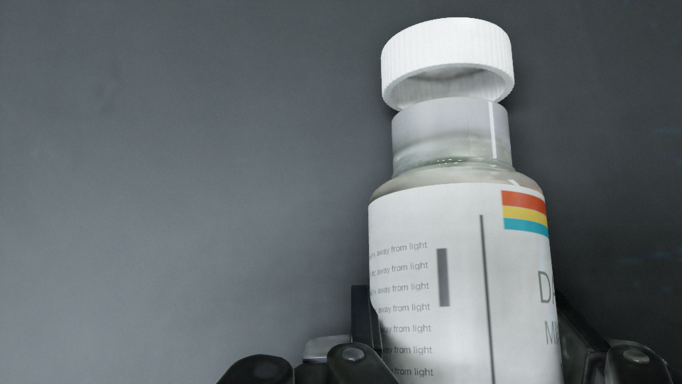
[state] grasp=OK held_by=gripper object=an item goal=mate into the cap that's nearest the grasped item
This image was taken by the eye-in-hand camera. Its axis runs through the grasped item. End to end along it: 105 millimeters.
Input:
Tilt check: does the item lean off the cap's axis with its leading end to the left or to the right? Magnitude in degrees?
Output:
0 deg
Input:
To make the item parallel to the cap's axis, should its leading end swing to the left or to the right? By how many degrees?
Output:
0 deg
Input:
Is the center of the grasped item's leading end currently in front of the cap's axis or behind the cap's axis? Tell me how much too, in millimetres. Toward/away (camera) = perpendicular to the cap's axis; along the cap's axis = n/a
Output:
1.8 mm behind
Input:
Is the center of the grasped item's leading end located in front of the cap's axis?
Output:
no
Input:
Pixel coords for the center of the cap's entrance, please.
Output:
(447, 92)
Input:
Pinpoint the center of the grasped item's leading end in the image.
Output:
(448, 121)
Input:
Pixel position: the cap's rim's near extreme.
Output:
(445, 67)
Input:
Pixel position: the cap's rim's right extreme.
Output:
(506, 87)
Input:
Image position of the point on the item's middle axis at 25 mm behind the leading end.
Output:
(453, 200)
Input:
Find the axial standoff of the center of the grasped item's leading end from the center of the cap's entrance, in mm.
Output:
8.6
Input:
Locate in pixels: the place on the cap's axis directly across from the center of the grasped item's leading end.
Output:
(448, 119)
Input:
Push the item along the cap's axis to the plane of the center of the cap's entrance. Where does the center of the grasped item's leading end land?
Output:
(446, 95)
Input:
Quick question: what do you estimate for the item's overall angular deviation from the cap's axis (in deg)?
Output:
1
